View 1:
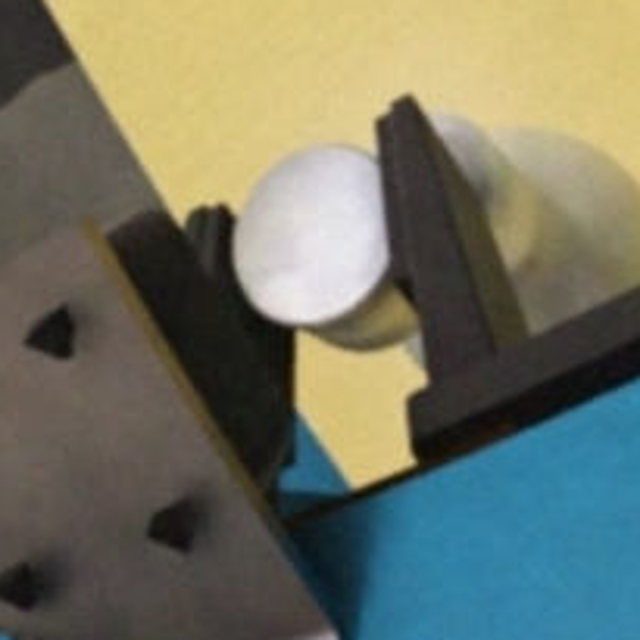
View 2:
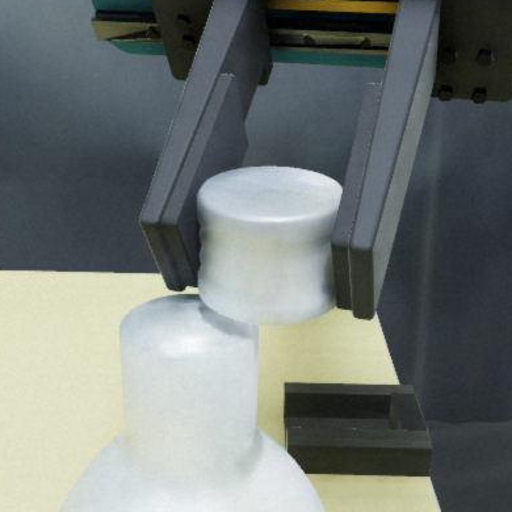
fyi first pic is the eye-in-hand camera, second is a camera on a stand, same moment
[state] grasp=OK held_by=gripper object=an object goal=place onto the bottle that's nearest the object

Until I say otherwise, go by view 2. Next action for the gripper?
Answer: Move the object 15.9 mm left and 7.0 mm closer to the camera. Then guide it straight on.
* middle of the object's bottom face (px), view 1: [373, 270]
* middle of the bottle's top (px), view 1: [426, 184]
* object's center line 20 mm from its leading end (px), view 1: [318, 235]
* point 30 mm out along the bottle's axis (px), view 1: [353, 120]
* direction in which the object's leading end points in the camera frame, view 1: [0.37, 0.33, 0.87]
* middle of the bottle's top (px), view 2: [189, 324]
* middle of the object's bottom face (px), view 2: [269, 292]
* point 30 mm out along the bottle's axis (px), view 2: [187, 178]
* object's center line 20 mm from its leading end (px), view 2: [271, 200]
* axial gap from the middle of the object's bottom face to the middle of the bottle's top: 3.6 mm
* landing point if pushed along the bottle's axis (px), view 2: [269, 308]
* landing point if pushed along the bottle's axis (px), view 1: [381, 275]
